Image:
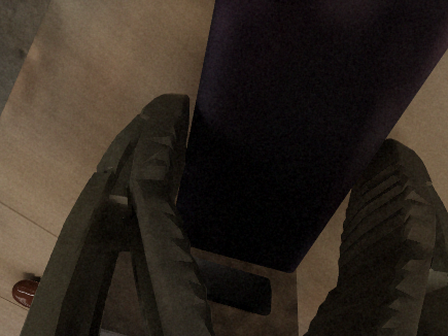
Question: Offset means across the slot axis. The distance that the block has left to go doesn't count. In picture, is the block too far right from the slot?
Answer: Yes

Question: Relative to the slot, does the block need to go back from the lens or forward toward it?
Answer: Forward toward the lens, 14.2 mm.
